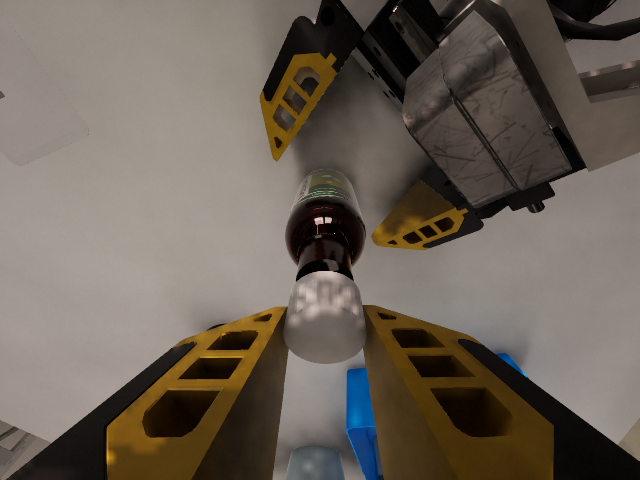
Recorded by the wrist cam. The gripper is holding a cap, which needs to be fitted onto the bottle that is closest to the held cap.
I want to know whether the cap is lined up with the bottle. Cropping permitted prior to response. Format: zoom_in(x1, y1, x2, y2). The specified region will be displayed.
zoom_in(260, 220, 390, 350)
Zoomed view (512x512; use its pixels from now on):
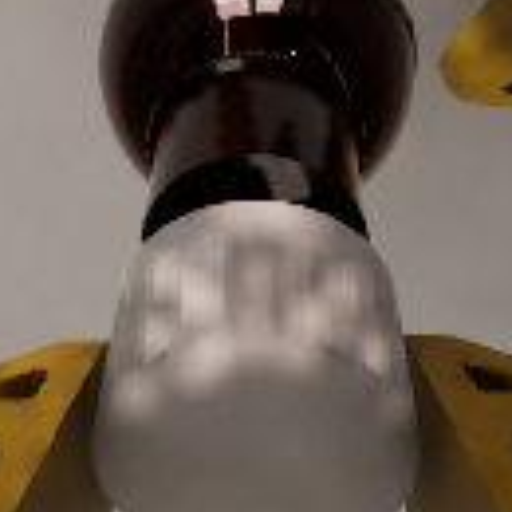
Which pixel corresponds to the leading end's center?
(257, 311)
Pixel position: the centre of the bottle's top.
(254, 247)
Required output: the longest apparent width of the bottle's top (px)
228 px
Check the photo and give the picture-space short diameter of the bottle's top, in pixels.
173 px
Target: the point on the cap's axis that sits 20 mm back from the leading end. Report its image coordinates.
(255, 474)
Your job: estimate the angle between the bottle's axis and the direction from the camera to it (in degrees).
41°
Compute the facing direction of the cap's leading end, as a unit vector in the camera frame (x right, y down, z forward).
[0.03, -0.48, 0.88]
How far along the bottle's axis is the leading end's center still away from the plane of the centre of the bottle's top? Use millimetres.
7.2 mm
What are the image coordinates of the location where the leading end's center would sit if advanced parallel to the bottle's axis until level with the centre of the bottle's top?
(257, 265)
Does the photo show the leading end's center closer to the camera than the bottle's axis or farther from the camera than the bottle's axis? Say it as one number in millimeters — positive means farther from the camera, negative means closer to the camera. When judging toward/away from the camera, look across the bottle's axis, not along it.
+2.7
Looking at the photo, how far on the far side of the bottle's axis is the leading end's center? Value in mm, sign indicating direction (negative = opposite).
+2.7
